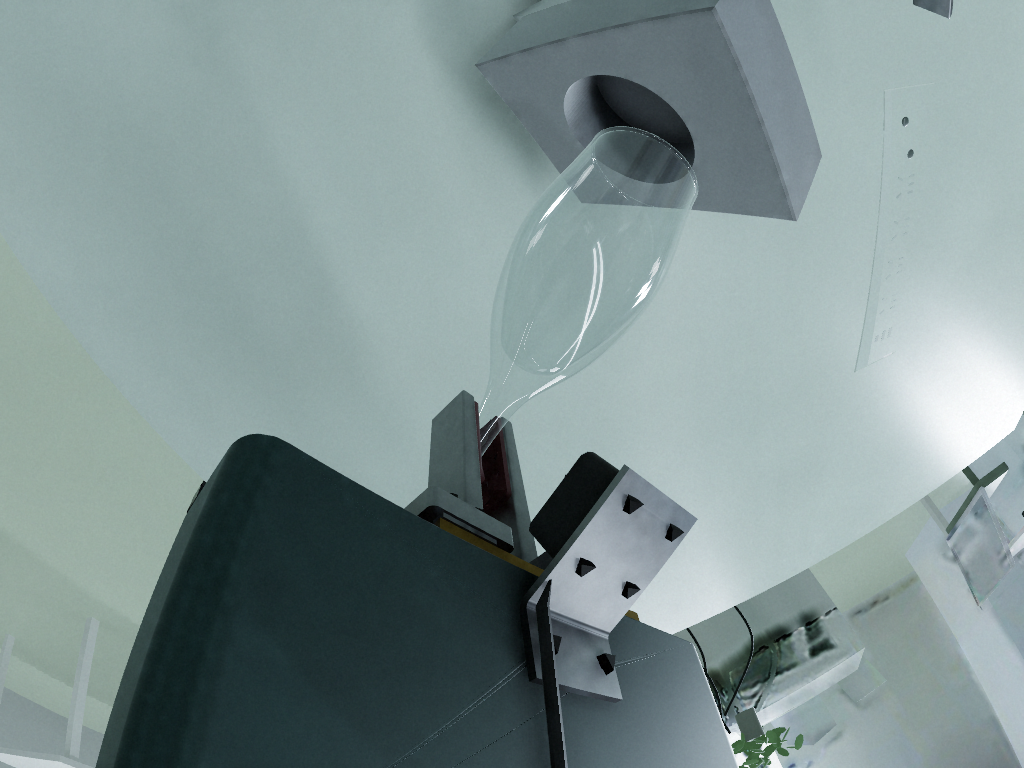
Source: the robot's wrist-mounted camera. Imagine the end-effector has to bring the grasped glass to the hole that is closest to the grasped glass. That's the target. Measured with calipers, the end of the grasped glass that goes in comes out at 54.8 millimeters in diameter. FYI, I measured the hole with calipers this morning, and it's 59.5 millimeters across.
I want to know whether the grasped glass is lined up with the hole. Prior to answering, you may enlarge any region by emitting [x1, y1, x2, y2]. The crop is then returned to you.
[380, 0, 960, 580]
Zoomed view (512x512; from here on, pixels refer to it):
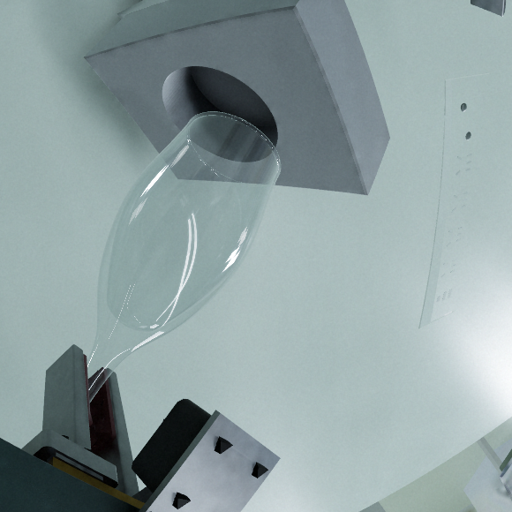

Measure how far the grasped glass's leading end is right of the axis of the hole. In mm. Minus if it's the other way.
14.3

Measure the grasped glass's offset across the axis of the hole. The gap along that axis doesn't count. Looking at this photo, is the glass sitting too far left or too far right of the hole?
It's sitting too far right.

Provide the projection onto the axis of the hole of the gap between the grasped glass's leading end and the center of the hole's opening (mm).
6.4 mm

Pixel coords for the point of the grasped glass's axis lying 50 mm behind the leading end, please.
[183, 229]

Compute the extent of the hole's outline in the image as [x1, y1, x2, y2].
[162, 66, 277, 162]

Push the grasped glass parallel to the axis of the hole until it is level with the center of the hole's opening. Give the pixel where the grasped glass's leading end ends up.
[238, 141]

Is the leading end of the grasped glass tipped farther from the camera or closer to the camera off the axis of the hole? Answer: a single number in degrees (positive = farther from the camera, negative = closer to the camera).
0

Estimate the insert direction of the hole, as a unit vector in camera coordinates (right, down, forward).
[0.53, -0.83, 0.16]

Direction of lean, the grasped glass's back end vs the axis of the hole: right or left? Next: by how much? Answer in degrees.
0°

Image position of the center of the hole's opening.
[218, 117]

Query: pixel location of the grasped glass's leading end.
[233, 150]

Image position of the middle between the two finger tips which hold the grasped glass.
[81, 372]

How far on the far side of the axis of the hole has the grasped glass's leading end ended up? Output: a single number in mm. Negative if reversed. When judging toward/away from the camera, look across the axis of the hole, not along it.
7.1

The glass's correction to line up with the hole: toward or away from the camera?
Toward

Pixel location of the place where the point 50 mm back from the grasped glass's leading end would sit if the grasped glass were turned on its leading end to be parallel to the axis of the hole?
[182, 229]
